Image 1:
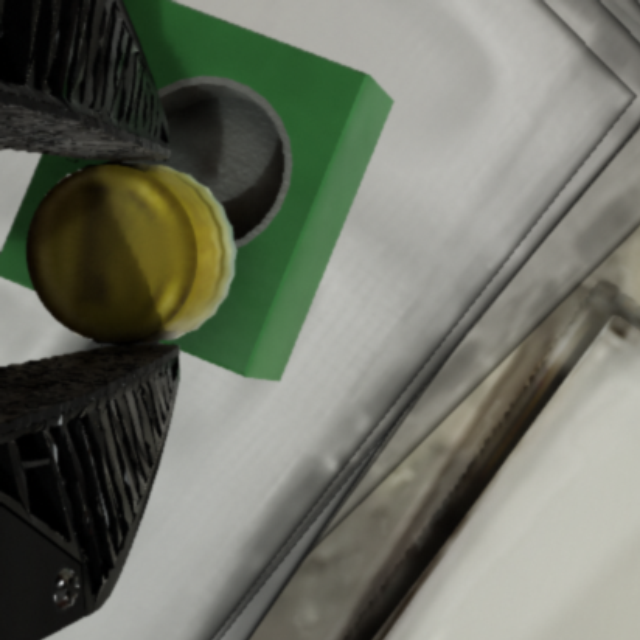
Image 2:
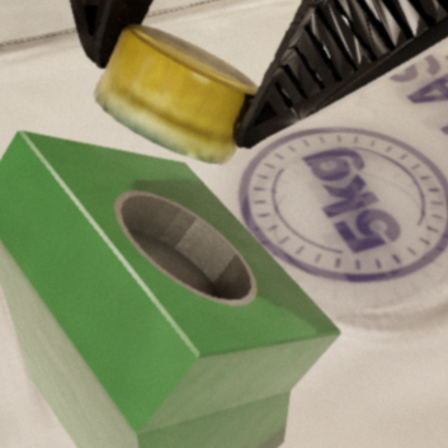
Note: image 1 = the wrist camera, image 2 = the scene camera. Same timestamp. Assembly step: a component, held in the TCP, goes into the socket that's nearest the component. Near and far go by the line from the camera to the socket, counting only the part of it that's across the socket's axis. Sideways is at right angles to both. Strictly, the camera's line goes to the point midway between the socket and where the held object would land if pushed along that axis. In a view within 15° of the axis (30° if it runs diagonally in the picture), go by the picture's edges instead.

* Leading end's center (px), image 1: (150,253)
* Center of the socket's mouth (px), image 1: (202,166)
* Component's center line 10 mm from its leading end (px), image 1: (122,253)
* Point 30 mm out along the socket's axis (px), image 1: (122,123)
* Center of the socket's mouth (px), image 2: (188,245)
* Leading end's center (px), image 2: (164,125)
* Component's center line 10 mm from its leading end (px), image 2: (187,76)
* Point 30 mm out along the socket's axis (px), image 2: (283,117)
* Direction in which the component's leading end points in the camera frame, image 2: [-0.45, 0.83, 0.33]
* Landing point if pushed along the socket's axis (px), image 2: (123,185)
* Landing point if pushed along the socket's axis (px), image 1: (187,265)
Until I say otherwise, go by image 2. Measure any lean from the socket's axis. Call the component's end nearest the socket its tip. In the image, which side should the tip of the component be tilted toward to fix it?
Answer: Left
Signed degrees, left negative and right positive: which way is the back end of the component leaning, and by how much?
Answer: -8°
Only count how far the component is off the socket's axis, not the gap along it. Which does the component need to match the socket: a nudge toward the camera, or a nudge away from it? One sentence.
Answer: It needs a nudge toward the camera.
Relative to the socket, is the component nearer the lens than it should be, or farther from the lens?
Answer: Farther
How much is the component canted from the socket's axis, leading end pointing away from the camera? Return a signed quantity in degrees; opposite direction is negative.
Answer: -2
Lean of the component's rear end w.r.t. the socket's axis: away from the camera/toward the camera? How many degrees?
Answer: Away, 2 degrees
